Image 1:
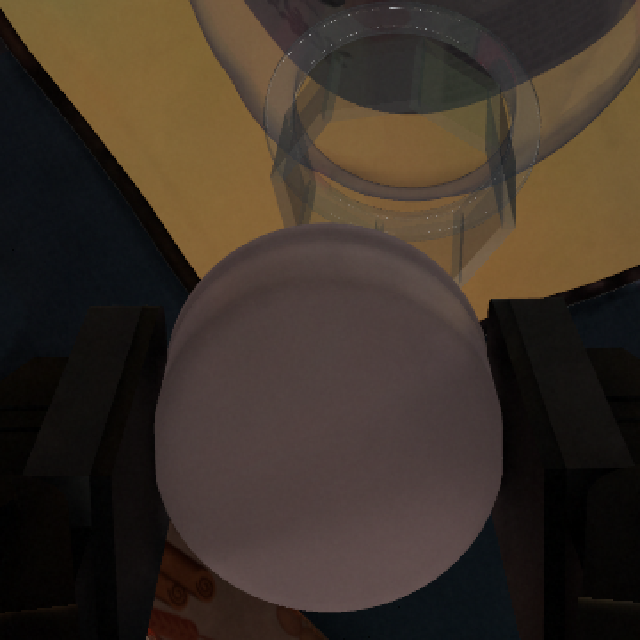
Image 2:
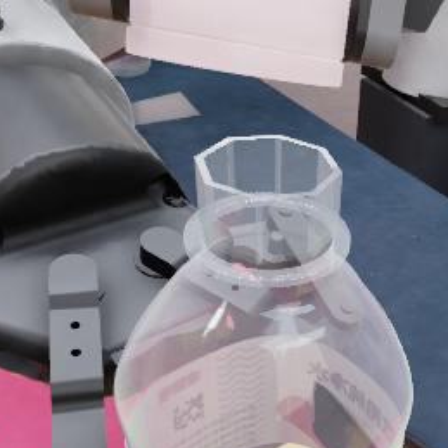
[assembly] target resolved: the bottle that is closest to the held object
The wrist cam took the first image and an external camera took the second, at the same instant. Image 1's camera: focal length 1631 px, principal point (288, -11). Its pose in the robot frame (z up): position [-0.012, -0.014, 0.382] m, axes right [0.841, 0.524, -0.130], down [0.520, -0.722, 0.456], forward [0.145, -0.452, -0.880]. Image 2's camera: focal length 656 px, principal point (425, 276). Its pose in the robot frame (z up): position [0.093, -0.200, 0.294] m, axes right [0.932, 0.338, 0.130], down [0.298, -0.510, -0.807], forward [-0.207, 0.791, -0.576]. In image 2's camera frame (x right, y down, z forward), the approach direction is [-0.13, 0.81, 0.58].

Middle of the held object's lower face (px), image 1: (327, 377)
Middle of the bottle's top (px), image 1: (392, 203)
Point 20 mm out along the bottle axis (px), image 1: (377, 321)
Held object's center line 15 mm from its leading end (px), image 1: (328, 445)
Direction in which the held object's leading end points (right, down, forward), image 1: [0.02, -0.18, 0.98]
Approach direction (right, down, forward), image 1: [0.13, -0.46, 0.88]
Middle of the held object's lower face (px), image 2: (238, 69)
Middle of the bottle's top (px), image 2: (269, 164)
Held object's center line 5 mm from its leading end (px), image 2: (241, 36)
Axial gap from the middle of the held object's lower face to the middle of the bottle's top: 19.9 mm
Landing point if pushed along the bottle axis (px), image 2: (242, 183)
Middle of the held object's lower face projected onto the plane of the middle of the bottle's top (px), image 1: (347, 256)
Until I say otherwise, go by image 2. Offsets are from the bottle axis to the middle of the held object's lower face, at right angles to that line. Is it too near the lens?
Yes
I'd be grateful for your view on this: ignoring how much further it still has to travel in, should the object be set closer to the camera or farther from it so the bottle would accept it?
farther
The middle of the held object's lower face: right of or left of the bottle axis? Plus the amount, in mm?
Left, 4.8 mm
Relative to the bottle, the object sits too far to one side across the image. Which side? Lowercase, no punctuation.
left
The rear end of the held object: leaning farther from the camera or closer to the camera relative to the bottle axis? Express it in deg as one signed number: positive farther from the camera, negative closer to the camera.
17
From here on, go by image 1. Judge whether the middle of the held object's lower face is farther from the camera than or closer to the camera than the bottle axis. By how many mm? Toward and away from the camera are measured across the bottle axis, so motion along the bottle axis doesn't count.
Farther, 7.9 mm
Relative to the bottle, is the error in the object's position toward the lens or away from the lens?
Away from the lens
